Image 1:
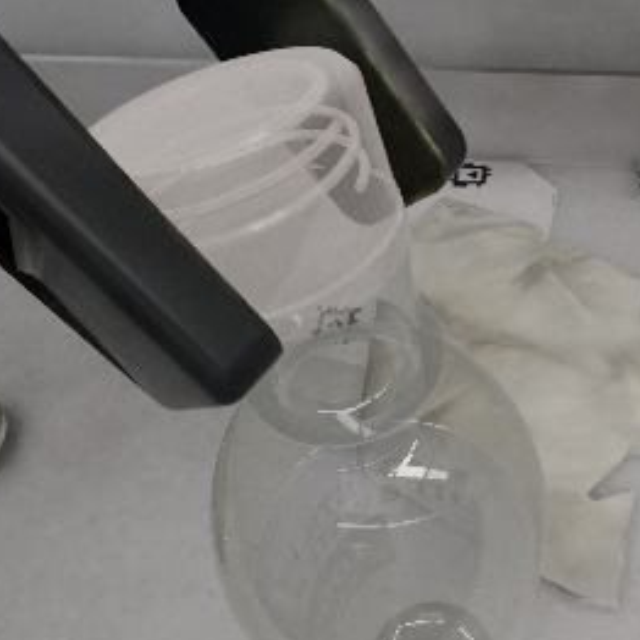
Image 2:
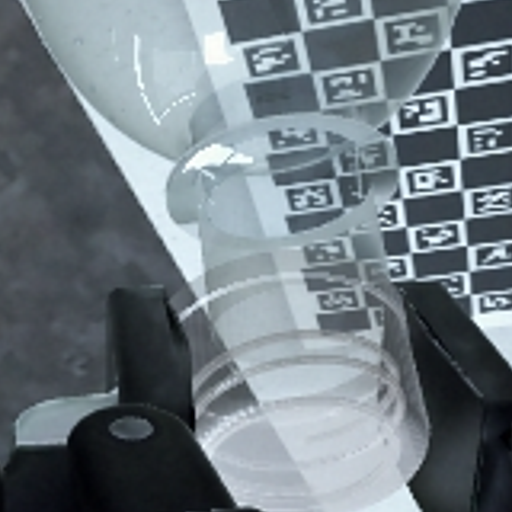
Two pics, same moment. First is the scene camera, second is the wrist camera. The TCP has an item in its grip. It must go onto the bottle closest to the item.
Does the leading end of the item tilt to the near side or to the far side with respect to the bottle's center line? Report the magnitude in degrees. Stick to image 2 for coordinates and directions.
far side, 11°

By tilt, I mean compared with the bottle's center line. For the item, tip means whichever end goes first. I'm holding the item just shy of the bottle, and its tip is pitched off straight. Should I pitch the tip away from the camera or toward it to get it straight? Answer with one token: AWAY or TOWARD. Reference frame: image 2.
TOWARD

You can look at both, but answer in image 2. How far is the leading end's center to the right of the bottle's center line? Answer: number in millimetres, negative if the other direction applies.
-3.1

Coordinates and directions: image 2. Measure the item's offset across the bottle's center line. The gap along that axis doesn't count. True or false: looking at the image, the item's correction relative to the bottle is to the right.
True

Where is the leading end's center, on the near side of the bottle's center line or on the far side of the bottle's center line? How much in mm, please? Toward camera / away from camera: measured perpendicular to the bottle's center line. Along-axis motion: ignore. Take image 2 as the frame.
near side, 2.2 mm

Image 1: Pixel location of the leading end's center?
(287, 256)

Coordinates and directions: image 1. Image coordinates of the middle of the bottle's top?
(342, 345)

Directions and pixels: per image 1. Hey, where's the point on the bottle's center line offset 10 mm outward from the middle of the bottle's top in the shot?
(330, 298)

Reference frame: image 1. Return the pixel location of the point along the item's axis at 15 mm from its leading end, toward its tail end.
(230, 144)

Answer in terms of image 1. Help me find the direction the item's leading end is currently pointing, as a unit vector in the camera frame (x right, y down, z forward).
[0.22, 0.72, 0.66]

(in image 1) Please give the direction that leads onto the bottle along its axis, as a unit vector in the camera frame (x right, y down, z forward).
[0.05, 0.69, 0.72]

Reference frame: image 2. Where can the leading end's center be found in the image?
(278, 330)

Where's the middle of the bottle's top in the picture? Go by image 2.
(283, 200)

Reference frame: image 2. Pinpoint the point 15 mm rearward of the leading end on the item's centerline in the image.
(295, 432)

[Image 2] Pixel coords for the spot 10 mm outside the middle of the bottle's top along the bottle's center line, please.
(294, 265)

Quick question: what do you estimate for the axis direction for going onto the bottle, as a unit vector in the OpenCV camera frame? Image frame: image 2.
[-0.06, -0.87, 0.49]

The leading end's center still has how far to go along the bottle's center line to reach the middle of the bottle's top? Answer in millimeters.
19.9 mm

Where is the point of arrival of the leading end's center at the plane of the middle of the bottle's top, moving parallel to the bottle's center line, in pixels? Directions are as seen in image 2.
(258, 195)

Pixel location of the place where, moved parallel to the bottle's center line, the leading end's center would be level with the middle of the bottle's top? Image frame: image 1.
(320, 357)

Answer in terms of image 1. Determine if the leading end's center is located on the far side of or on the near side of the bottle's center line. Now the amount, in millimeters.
near side, 1.1 mm

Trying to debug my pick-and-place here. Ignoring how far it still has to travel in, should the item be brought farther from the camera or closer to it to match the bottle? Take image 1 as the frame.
Farther

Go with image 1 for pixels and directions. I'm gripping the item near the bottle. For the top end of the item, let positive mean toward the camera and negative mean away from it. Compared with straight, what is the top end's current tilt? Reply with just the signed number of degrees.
-7

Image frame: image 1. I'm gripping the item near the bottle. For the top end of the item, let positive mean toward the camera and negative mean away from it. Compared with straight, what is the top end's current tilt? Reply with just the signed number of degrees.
-7

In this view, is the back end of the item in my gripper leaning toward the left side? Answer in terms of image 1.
Yes

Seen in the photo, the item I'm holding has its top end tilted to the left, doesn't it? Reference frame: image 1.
Yes
